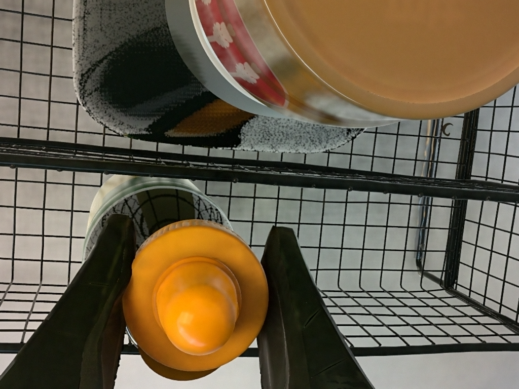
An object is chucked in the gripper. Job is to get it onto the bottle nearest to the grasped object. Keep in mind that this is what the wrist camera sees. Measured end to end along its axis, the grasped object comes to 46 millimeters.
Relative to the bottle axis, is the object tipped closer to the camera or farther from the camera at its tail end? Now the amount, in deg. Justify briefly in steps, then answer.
Leading end at (195, 286)
30 mm back along its center line: (199, 309)
If it were straight, that would be at (218, 335)
The difference has a component of 30.8 px closer to the camera
At about 5.0 px/mm, that's 30.8 / 5.0 = 6.2 mm
Its tail end leans asin(6.2 / 30) = 12° that way, so its leading end points farther from the camera
So: 12° closer
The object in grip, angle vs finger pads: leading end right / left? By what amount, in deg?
0°
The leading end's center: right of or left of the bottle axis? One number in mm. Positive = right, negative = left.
+5.6
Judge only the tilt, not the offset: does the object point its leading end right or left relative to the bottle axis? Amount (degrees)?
3° right
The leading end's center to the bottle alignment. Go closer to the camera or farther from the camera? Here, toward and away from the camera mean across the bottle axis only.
Farther
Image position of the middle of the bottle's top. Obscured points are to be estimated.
(188, 332)
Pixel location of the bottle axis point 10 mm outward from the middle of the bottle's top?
(194, 349)
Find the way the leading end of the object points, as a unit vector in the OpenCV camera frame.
[-0.14, 0.02, 0.99]
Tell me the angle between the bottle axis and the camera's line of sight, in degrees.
24
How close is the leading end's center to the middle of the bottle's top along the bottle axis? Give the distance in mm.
5.4 mm
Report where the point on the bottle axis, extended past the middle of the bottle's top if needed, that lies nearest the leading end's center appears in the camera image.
(191, 341)
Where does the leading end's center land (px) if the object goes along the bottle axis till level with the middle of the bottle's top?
(191, 279)
